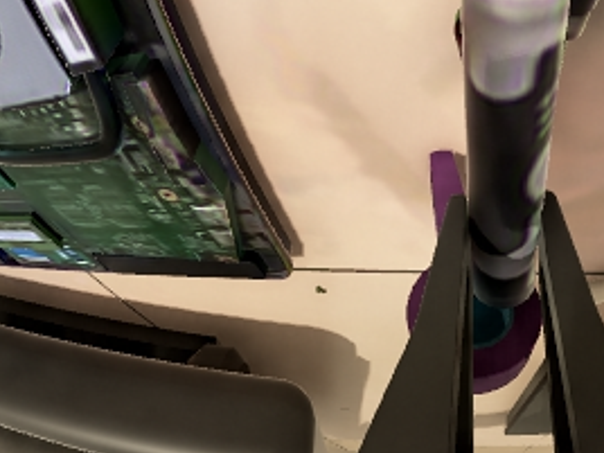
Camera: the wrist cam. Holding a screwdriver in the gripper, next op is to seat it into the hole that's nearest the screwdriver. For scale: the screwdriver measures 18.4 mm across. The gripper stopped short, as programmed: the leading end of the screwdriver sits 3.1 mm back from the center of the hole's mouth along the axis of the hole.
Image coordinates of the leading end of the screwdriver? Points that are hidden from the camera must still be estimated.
(502, 280)

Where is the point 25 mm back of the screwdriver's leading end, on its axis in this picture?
(504, 235)

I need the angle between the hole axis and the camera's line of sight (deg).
22°

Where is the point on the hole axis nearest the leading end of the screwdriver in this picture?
(475, 307)

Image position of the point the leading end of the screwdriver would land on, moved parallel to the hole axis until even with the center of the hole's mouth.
(501, 285)

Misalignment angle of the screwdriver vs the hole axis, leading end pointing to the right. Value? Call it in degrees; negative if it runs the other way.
+4

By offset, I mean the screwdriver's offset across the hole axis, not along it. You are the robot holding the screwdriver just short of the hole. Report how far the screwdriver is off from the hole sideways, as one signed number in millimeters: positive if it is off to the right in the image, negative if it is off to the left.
+6.4 mm

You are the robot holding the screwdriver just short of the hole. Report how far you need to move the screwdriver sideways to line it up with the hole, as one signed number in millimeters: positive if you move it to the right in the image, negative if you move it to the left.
-6.4 mm

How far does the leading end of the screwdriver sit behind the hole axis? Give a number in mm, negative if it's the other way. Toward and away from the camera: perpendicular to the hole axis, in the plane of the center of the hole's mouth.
+9.3
